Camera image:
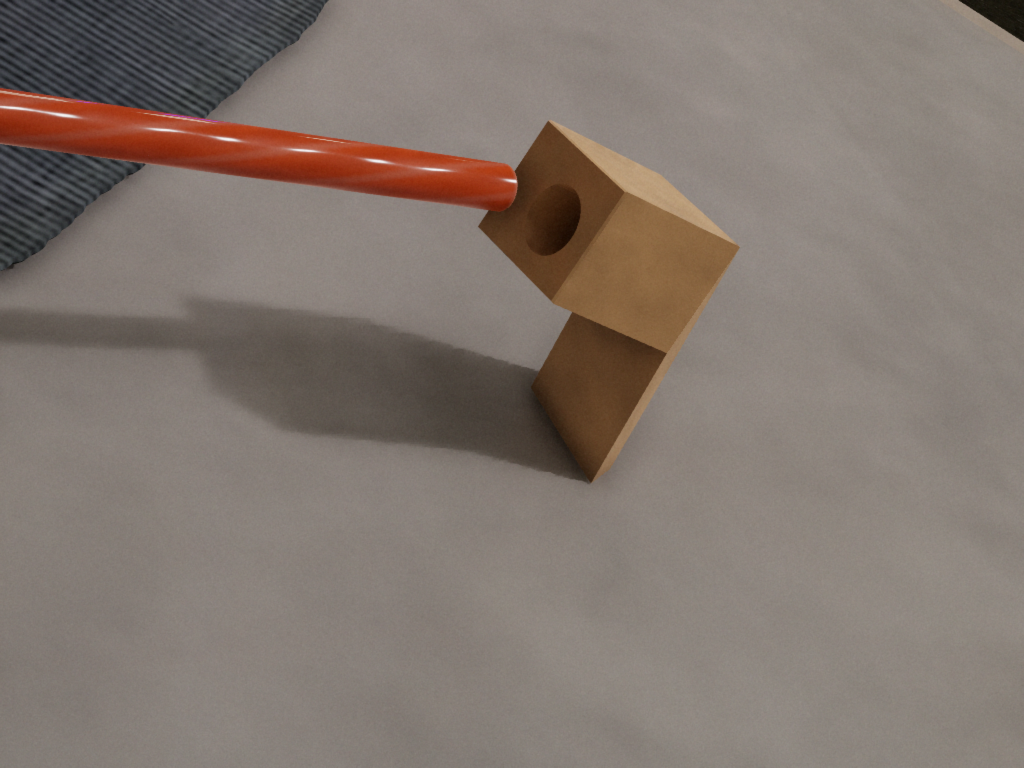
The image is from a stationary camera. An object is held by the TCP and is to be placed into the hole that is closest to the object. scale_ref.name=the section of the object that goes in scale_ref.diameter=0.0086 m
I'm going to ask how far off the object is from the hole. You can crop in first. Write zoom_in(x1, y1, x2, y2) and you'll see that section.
zoom_in(420, 90, 650, 320)
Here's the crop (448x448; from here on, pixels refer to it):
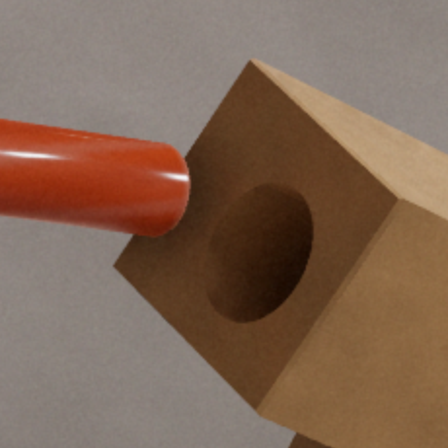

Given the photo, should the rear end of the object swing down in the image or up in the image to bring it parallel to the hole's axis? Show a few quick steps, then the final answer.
Leading end at (162, 190)
10 mm back along its center line: (75, 178)
If it were straight, that would be at (85, 154)
The difference has a component of 25.5 px down in the image
At about 11.12 px/mm, that's 25.5 / 11.12 = 2.3 mm
Its rear end leans asin(2.3 / 10) = 13° that way, so its leading end points up in the image
So: Up

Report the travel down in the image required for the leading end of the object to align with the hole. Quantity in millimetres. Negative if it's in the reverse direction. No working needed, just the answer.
+1.4

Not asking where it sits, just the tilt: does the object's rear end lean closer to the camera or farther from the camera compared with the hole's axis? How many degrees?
1° farther

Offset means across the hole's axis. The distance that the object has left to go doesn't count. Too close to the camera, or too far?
Too far.
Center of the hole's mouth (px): (258, 252)
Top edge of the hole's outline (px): (289, 185)
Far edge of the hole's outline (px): (213, 231)
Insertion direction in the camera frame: [0.68, 0.27, 0.68]
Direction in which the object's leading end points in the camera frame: [0.78, 0.07, 0.63]
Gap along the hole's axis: 5.4 mm
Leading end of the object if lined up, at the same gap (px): (217, 233)
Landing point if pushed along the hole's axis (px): (202, 209)
